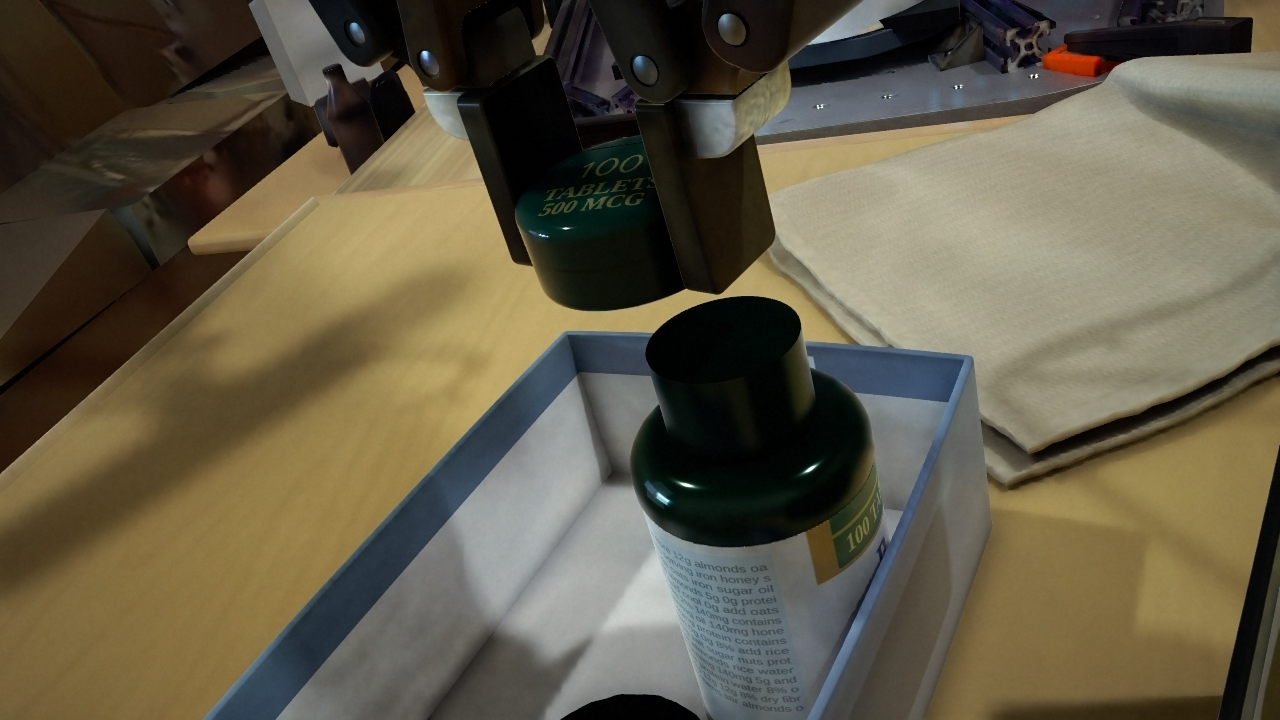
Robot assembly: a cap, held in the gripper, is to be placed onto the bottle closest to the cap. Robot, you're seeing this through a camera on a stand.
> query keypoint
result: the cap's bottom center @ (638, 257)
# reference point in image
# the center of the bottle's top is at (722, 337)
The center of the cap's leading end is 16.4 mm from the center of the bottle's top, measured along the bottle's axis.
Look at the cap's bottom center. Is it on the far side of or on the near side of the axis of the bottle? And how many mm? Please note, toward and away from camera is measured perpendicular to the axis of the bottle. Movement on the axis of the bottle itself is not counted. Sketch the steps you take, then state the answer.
Bottom at (638, 257), bottle at (722, 337)
Gap along the axis ≈ 16.4 mm
Pushed straight on, it lands at (657, 327)
Its miss has a component of 25.7 px to the far side
Scale that way ≈ 2.52 px/mm
Offset = 25.7 / 2.52 = 10.2 mm
=> far side, 10.2 mm

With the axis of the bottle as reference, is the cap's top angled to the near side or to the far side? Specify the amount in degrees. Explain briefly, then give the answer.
Bottom at (638, 257)
10 mm back along its center line: (624, 212)
If it were straight, that would be at (625, 212)
The difference has a component of 0.3 px to the near side
At about 2.1 px/mm, that's 0.3 / 2.1 = 0.1 mm
Its top leans asin(0.1 / 10) = 1° that way, so its bottom points to the far side
=> near side, 1°

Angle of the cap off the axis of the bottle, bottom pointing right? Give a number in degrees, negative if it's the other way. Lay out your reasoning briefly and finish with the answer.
Bottom at (638, 257)
10 mm back along its center line: (624, 212)
If it were straight, that would be at (625, 212)
The difference has a component of 1.4 px left
At about 5.22 px/mm, that's 1.4 / 5.22 = 0.3 mm
Its top leans asin(0.3 / 10) = 2° that way, so its bottom points right
=> 2
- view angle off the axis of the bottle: 59°
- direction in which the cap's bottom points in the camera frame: [0.27, 0.81, 0.52]
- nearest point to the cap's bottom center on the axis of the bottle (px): (704, 264)
